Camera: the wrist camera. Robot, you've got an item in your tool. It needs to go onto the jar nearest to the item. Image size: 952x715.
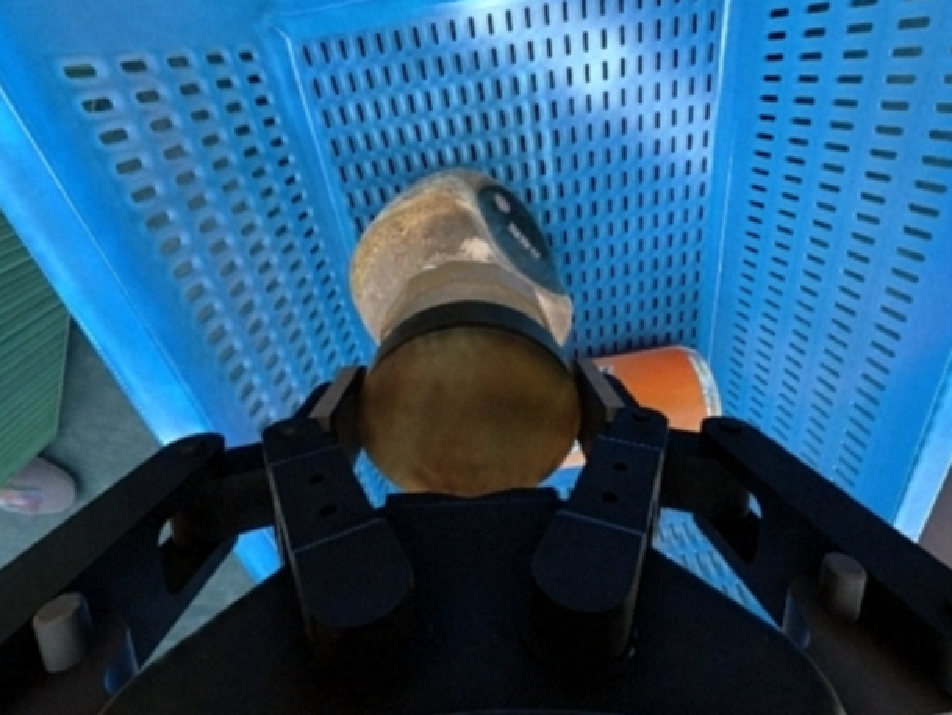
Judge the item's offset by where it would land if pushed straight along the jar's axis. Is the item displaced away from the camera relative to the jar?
Yes
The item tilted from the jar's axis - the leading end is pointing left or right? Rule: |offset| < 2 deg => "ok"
ok
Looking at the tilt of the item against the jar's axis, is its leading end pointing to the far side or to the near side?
far side
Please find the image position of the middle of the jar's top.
[467, 357]
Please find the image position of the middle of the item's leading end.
[470, 390]
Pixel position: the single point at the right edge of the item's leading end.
[569, 387]
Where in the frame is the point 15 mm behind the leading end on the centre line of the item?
[470, 420]
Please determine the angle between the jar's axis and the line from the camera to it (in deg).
35.4 deg
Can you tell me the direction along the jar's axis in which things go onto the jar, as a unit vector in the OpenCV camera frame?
[-0.07, -0.46, 0.88]
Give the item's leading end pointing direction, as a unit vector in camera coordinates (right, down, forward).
[-0.06, -0.39, 0.92]
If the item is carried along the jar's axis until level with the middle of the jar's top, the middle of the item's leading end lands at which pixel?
[469, 376]
